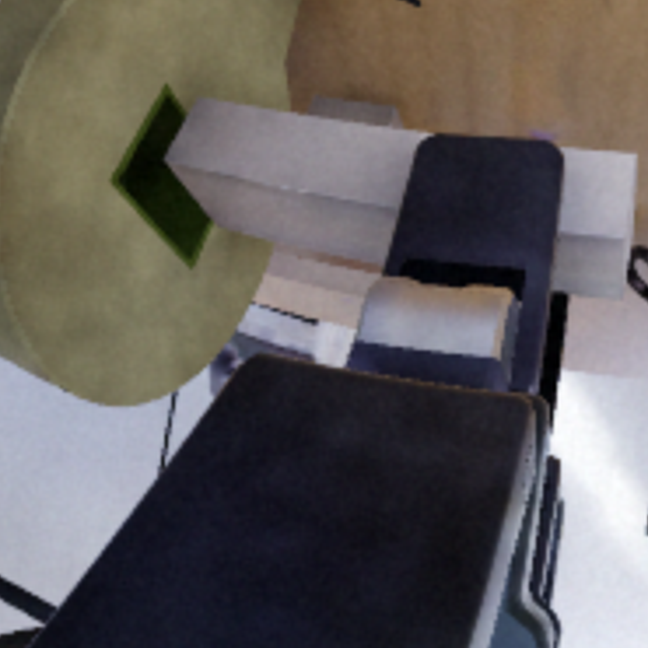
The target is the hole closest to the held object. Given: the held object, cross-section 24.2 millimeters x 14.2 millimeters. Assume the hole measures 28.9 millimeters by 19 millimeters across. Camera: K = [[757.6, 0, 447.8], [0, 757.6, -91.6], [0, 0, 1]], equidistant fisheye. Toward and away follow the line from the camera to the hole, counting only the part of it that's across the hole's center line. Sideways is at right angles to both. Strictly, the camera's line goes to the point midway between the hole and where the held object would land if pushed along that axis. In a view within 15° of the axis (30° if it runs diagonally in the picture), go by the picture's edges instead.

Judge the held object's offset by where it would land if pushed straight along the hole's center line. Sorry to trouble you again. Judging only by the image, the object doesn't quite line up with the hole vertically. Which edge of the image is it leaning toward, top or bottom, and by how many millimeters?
Top, 4 mm
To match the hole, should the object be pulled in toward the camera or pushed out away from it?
Pulled in
